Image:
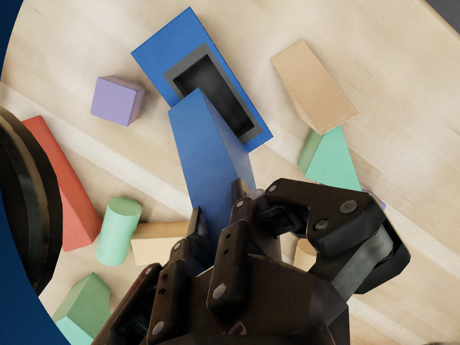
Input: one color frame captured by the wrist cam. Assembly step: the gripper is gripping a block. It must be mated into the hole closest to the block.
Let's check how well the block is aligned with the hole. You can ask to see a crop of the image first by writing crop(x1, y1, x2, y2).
crop(50, 50, 300, 300)
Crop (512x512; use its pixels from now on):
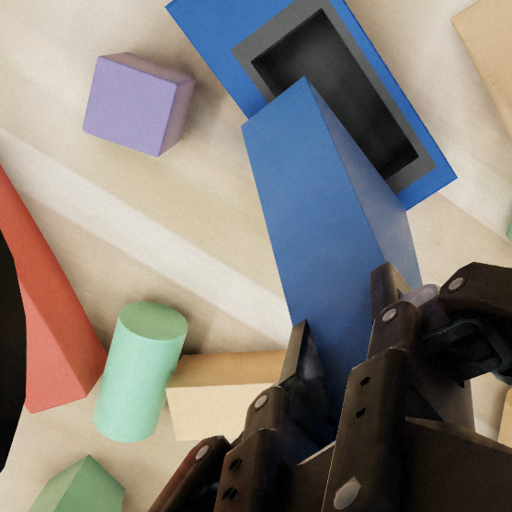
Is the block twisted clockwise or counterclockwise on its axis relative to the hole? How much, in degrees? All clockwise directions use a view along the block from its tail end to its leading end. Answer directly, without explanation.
2.0° counterclockwise
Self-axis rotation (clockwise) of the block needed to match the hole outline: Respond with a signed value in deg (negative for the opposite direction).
2.0
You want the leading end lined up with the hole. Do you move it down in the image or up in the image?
up
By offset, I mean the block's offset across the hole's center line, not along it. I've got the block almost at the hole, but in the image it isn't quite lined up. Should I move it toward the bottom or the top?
top
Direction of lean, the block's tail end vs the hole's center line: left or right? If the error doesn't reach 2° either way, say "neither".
neither
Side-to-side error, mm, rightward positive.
-5.5 mm
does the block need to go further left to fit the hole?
no
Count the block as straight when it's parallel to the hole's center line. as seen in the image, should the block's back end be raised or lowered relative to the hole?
it should be raised.
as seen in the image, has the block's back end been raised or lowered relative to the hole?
it's been lowered.
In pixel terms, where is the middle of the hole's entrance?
(337, 110)
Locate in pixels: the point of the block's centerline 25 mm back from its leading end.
(324, 185)
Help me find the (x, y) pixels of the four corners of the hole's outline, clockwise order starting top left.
(249, 61), (321, 7), (420, 157), (351, 202)
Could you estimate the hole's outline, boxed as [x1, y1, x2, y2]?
[249, 7, 420, 202]
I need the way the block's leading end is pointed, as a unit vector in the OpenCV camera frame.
[-0.04, -0.41, 0.91]
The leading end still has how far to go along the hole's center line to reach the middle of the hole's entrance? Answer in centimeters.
Hard to tell when looking along the axis: roughly 0.00 to 1.90 cm. A side view would settle it.
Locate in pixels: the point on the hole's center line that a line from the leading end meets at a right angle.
(336, 113)
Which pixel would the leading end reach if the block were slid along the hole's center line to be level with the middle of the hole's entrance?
(326, 164)
